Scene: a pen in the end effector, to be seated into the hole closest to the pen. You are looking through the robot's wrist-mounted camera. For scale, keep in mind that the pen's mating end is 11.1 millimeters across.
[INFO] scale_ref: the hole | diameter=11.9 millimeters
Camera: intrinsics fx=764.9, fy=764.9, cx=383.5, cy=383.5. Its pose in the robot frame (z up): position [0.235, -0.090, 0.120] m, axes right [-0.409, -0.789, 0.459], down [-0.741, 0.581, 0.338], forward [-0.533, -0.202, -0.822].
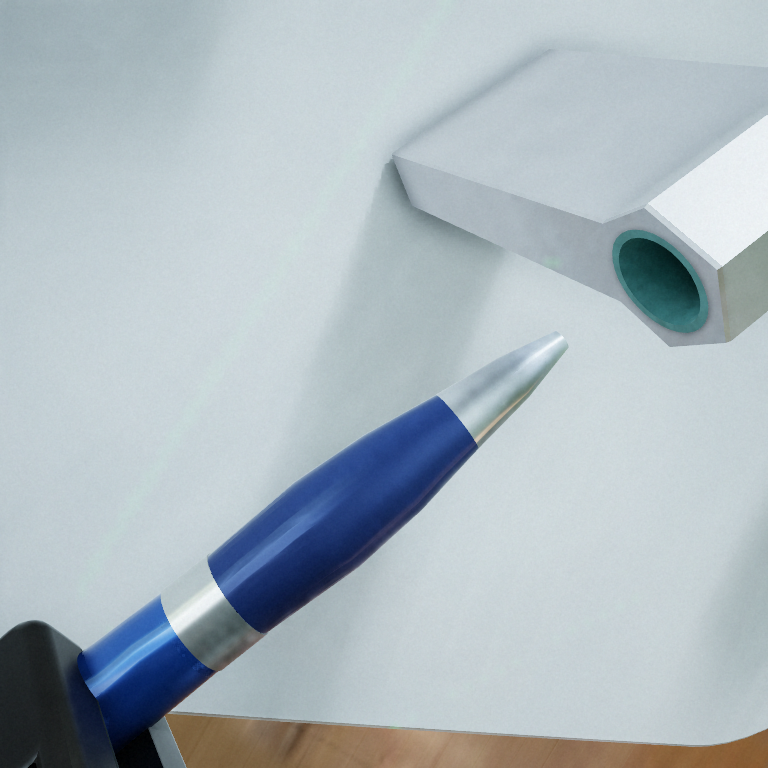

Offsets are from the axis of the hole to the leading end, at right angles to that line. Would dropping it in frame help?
Yes

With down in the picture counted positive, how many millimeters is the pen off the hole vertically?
-1.5 mm

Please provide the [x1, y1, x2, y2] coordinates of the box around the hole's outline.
[619, 238, 700, 325]

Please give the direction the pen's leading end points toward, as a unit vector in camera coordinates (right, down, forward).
[0.79, -0.61, 0.07]

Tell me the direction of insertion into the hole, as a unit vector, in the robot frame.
[0.00, -1.00, 0.00]

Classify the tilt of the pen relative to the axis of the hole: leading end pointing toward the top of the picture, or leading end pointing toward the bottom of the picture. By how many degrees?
Up, 1 degree

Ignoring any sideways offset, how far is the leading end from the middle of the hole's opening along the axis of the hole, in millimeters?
13.7 mm

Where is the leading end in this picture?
(561, 339)

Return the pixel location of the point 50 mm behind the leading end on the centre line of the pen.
(202, 622)

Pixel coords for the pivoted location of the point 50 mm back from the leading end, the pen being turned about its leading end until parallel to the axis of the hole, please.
(186, 627)

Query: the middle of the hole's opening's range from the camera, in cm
9.4 cm

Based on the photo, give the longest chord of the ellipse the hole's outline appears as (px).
104 px

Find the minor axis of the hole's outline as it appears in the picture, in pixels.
58 px

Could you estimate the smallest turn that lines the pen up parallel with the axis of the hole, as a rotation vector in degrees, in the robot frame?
[6, 0, -6]

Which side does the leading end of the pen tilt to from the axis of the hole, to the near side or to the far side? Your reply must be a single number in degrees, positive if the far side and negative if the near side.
-8

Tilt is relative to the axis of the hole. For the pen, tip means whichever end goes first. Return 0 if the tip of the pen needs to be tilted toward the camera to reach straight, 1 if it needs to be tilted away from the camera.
1

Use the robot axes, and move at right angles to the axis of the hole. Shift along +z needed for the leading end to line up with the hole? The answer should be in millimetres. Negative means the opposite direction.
1.0

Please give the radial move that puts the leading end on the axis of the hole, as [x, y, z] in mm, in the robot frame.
[-1.1, 0.0, 1.0]

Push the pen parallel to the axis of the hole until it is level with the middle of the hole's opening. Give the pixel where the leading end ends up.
(649, 272)
